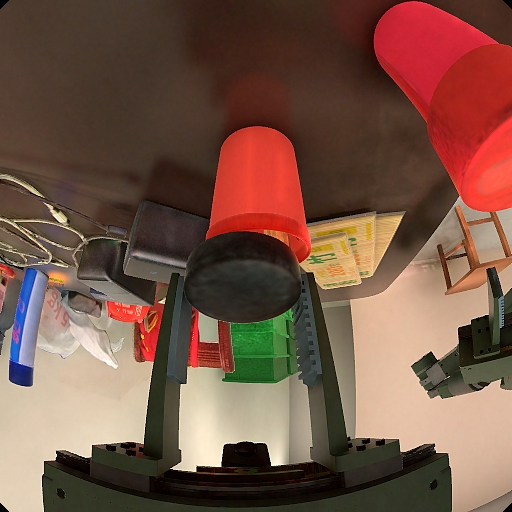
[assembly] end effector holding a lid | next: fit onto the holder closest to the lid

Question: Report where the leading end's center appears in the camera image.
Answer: (242, 274)
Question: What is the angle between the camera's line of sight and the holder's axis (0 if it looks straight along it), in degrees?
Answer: 66.2 deg
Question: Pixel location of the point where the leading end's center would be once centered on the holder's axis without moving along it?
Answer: (258, 274)
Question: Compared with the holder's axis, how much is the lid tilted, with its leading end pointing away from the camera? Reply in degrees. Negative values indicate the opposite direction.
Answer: 20.0
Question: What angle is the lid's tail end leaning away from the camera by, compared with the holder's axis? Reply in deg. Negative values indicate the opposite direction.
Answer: -20.0
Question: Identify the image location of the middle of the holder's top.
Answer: (258, 254)
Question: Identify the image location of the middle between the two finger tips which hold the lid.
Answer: (242, 287)
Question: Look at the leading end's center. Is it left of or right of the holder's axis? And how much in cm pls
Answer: left, 0.7 cm
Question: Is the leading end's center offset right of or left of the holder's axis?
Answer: left
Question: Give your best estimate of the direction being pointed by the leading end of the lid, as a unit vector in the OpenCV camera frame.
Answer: [-0.04, -0.73, 0.69]
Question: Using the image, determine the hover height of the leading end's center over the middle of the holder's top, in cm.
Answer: 1.0 cm
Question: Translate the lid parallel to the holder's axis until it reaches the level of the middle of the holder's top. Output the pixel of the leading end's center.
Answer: (243, 254)
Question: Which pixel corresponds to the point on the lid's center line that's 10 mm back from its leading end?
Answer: (242, 292)
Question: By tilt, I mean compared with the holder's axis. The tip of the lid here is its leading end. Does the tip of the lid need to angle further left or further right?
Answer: Further right
